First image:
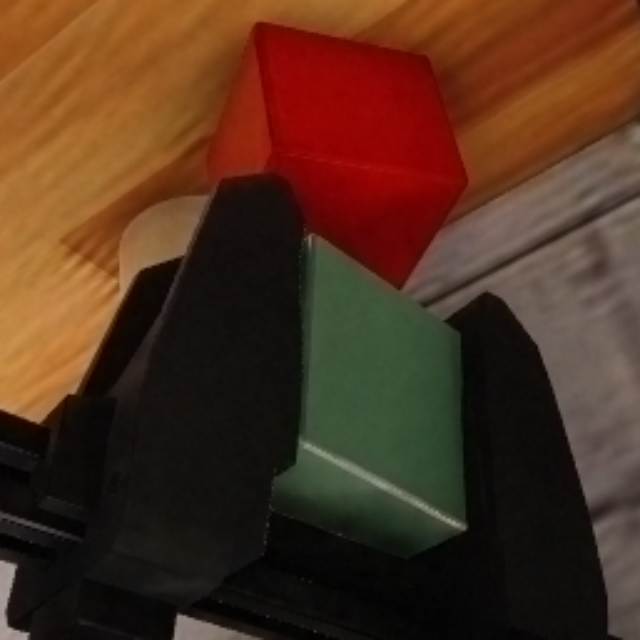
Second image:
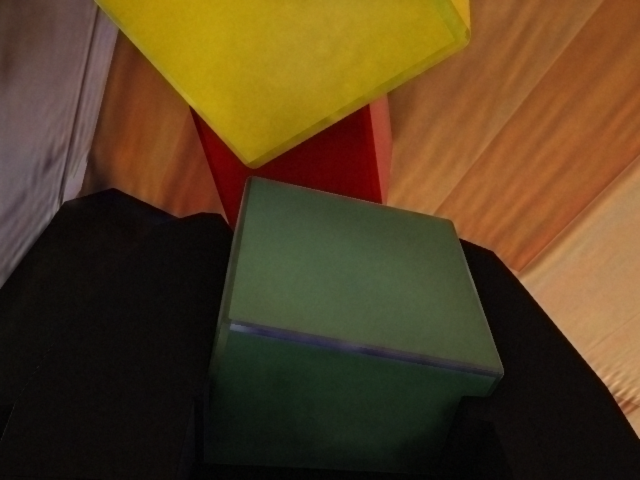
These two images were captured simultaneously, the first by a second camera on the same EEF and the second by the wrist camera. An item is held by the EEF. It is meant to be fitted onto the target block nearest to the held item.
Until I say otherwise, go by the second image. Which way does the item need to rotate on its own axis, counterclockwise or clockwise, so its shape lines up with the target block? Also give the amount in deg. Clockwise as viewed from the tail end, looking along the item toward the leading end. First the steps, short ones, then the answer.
Across its leading end, its midline runs from (228, 258) to (418, 296)
Matched to the target block, that would run from (229, 290) to (424, 264)
So it's rolled about 24° clockwise
So: 24 degrees counterclockwise
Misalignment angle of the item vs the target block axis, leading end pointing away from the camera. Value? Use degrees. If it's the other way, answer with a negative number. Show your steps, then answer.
If it were straight, the item would be seen about 45° from end-on
It's seen about 39° from end-on
Its tail end leans 45 - 39 = 6° closer to the camera, so its leading end points farther from the camera
So: 6
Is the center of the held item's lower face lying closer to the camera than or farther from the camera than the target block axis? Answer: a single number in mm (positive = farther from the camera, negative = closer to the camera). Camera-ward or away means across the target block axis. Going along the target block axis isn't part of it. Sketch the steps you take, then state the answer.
The second image: leading end at (325, 277), target block at (290, 172)
The first image: leading end at (315, 336), target block at (340, 239)
Let g be the gap along the axis, d the offset away from the second image's camera, and s the offset to the right in the second image
s ≈ 9.7 mm
In the second image it looks 13.2 mm out along the axis: 0.59 g + 0.8 d - 0.06 s = 13.2
In the first image it looks 11.7 mm out along the axis: 0.75 g - 0.42 d - 0.52 s = 11.7
Solving: g = 22.6 mm, d = 0.5 mm
So: 0.5
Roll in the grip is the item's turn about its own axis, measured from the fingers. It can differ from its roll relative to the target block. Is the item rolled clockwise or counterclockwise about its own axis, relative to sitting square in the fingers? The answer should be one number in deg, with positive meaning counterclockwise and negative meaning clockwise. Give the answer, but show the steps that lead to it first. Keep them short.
Across its leading end, its midline runs from (228, 258) to (418, 296)
Square in the fingers, that would run from (226, 269) to (422, 285)
So it's rolled about 9° clockwise
So: -9
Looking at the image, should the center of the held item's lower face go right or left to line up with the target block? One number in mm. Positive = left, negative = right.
9.7
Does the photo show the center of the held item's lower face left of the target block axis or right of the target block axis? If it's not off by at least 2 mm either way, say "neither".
right
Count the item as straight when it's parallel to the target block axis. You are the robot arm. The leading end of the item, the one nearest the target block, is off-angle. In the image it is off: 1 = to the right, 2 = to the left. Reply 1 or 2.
2
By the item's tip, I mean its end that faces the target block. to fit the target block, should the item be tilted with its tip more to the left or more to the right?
right
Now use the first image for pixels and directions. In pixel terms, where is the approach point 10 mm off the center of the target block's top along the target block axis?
(350, 290)
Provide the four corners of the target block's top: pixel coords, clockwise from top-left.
(276, 150), (473, 183), (391, 311), (217, 290)
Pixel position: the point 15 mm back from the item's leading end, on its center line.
(310, 433)
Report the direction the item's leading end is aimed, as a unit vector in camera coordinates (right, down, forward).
[0.07, -0.83, 0.56]
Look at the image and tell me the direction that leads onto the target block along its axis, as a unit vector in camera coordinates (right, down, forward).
[-0.11, -0.82, 0.57]
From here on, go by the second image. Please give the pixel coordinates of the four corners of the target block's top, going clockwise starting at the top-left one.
(184, 103), (365, 87), (385, 233), (231, 239)
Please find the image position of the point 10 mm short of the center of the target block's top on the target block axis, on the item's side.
(279, 207)
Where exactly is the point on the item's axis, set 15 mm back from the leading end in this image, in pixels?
(327, 351)
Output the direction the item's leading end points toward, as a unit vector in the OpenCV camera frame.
[-0.01, -0.58, 0.81]
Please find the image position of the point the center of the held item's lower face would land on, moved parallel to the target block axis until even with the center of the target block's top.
(343, 188)
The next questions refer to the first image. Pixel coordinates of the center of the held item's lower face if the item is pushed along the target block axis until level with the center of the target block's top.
(293, 212)
